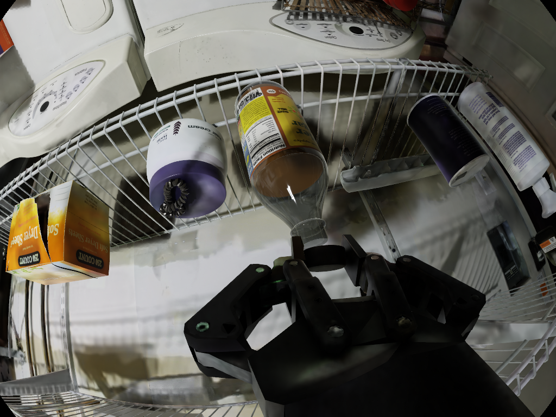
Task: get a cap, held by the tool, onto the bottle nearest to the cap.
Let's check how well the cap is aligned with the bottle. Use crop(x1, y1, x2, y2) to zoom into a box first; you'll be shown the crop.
crop(280, 200, 380, 300)
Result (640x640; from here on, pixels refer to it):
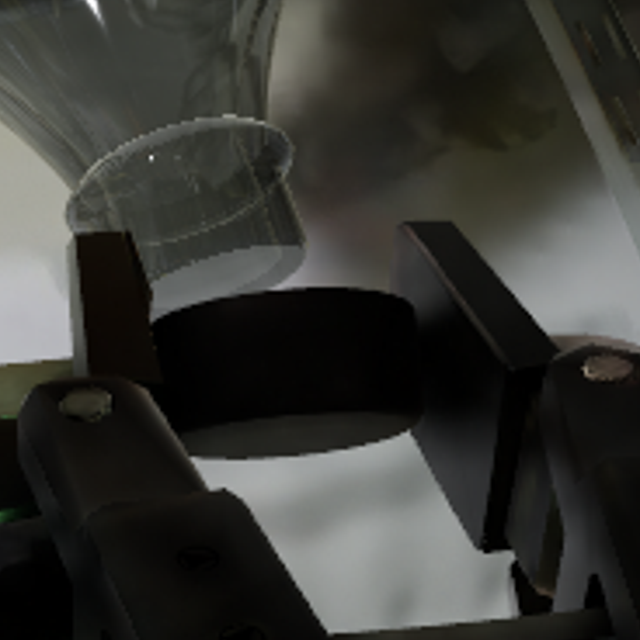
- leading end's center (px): [278, 324]
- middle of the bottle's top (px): [213, 287]
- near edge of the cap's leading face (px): [269, 289]
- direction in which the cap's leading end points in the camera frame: [-0.02, -0.91, 0.42]
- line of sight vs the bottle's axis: 73.1°
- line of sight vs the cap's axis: 76.0°
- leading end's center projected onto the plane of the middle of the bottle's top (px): [251, 244]
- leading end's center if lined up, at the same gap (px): [237, 363]
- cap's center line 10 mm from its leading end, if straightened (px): [306, 408]
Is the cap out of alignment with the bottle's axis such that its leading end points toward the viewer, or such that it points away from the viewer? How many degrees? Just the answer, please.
toward, 0.6°
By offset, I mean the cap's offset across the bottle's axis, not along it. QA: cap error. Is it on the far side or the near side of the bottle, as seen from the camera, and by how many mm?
Near side, 11.2 mm
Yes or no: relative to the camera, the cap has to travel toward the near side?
No
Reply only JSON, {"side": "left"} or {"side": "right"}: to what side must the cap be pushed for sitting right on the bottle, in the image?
{"side": "left"}
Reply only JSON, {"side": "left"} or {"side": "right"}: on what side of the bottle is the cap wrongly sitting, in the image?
{"side": "right"}
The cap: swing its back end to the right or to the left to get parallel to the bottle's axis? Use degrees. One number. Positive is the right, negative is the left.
13.2
